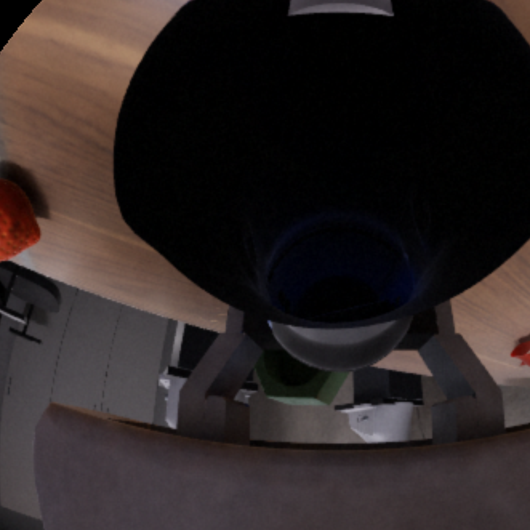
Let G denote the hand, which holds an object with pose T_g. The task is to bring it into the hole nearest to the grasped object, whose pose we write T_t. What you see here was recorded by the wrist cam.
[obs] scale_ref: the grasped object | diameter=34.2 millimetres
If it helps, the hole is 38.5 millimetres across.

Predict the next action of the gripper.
Swing the object's tail end 10° left and 13° toward the top of the picture, pivoting on its leading end. Shift the object 3.8 cm left and 0.4 cm toward the top of the picture. Then guide it straight in.
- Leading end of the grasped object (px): (340, 327)
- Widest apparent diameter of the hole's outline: 64 px
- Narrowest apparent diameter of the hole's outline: 58 px
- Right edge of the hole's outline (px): (324, 354)
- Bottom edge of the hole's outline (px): (291, 386)
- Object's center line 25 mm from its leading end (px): (340, 316)
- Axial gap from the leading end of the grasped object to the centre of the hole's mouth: 5.2 cm
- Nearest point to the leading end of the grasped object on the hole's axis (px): (256, 321)
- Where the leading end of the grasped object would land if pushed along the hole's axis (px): (356, 359)
